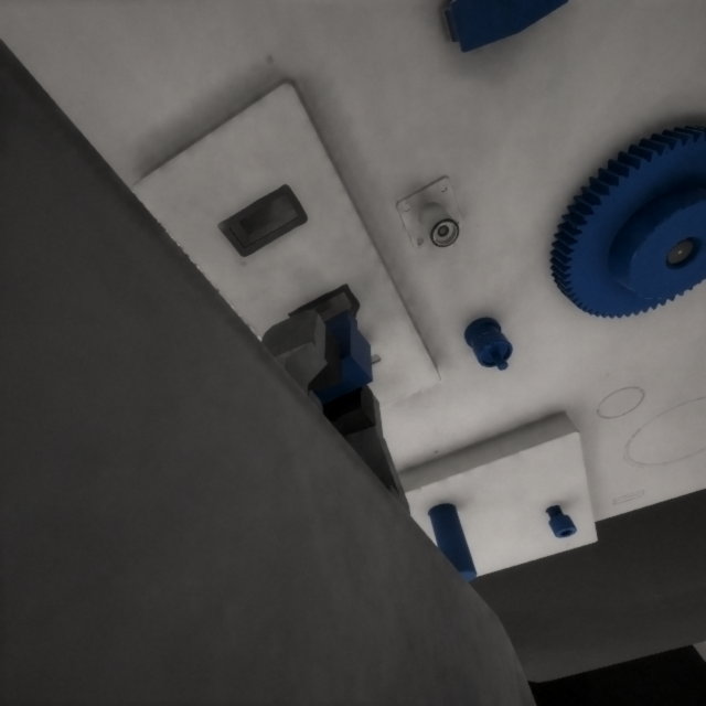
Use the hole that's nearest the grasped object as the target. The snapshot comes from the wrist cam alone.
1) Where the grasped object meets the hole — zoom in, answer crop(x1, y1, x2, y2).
crop(290, 260, 410, 380)
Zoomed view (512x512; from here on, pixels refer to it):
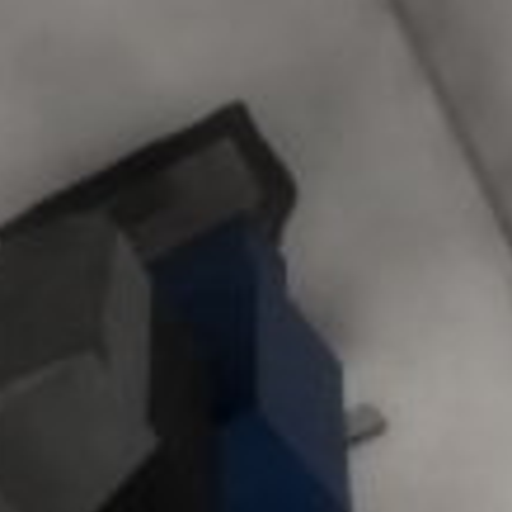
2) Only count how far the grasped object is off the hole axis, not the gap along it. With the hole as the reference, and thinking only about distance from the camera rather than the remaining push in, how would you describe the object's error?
Further from the camera than the target
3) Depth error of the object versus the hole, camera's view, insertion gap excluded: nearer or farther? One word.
farther
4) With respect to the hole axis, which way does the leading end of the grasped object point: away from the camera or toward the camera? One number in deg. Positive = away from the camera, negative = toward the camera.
-1
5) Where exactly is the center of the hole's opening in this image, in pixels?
(157, 232)
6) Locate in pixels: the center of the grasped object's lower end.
(185, 291)
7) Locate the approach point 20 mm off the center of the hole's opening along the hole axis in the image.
(170, 384)
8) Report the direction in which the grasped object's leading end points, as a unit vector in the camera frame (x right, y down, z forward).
[-0.02, -0.65, 0.76]
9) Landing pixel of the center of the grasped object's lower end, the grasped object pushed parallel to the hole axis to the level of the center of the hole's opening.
(182, 258)
